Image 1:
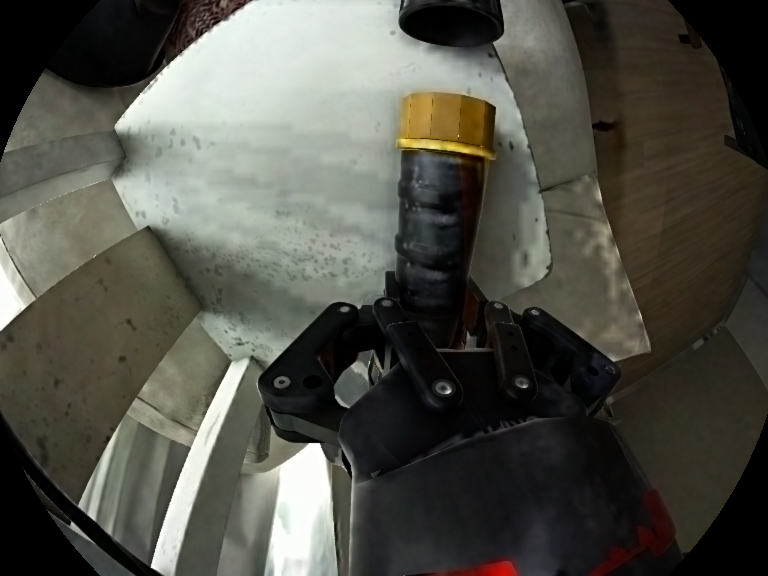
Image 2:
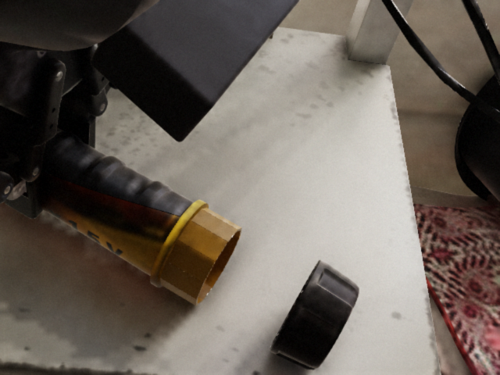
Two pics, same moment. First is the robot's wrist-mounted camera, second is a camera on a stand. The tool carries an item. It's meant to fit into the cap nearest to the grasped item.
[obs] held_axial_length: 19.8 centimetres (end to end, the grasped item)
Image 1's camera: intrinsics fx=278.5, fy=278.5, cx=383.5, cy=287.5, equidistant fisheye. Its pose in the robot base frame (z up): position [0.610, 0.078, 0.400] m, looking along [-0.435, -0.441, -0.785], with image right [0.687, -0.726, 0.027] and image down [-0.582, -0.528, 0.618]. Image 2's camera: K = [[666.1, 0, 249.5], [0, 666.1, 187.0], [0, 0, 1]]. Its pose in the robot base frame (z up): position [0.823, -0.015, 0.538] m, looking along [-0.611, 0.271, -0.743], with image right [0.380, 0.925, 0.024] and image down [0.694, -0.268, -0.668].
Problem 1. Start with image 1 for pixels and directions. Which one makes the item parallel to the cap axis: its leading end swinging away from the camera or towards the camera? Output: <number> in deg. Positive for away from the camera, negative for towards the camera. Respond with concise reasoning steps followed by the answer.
If it were straight, the item would be seen about 77° from end-on
It's seen about 78° from end-on
Its back end leans 78 - 77 = 1° away from the camera, so its leading end points towards the camera
=> 1
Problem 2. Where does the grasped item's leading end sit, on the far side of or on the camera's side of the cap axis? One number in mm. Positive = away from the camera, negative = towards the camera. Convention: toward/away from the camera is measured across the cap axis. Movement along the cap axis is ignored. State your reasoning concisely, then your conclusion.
Image 1: leading end at (449, 103), cap at (451, 28)
Image 2: leading end at (219, 266), cap at (294, 304)
Let g be the gap along the axis, d the offset away from image 1's camera, and s the offset to the right in image 1
s ≈ 0.4 mm
In image 1 it looks 39.2 mm out along the axis: 0.88 g + 0.47 d = 39.2
In image 2 it looks 2.5 mm across the axis (down is positive): 0.71 d + 0.71 s = 2.5
Solving: g = 42.9 mm, d = 3.1 mm
=> 3.1
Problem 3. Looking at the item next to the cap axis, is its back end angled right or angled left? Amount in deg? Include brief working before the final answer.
Leading end at (449, 103)
50 mm back along its center line: (441, 198)
If it were straight, that would be at (442, 198)
The difference has a component of 1.3 px left
At about 1.94 px/mm, that's 1.3 / 1.94 = 0.7 mm
Its back end leans asin(0.7 / 50) = 1° that way, so its leading end points right
=> Left, 1°
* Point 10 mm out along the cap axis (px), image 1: (450, 44)
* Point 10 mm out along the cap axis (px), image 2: (277, 294)
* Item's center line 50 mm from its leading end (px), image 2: (137, 219)
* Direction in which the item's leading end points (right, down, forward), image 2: [0.86, 0.48, -0.15]
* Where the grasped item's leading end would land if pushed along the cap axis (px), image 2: (291, 308)
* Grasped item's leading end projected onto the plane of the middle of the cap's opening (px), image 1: (451, 30)
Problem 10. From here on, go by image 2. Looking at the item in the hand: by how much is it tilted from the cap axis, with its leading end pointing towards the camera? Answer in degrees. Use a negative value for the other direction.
1
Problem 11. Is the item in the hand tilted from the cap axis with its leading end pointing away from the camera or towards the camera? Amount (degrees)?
Towards, 1°
